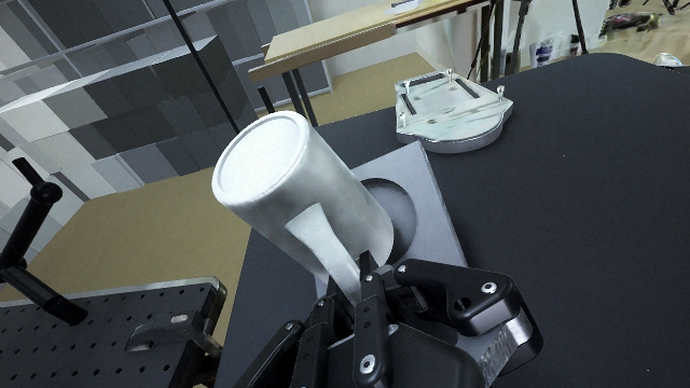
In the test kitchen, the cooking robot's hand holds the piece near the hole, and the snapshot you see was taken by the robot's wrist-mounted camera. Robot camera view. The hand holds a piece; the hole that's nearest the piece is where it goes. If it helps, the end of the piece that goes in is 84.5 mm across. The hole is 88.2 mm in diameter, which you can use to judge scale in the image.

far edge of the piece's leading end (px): (317, 224)
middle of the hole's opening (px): (369, 222)
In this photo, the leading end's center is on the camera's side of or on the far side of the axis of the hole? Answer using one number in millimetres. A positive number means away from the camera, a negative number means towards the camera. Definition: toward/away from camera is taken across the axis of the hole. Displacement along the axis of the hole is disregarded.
5.1
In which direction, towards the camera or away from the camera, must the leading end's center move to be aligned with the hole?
towards
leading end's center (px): (349, 240)
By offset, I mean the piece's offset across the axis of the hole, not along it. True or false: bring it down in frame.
False
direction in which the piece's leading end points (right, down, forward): [0.44, 0.52, 0.73]
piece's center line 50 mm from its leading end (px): (321, 214)
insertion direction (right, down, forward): [0.46, 0.31, 0.83]
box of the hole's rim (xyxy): [328, 178, 416, 271]
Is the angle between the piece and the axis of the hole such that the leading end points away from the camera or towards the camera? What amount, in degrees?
towards, 6°
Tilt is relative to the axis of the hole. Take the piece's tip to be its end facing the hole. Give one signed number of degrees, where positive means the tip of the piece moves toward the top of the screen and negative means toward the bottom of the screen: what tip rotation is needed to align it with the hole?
12
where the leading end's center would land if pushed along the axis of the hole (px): (354, 242)
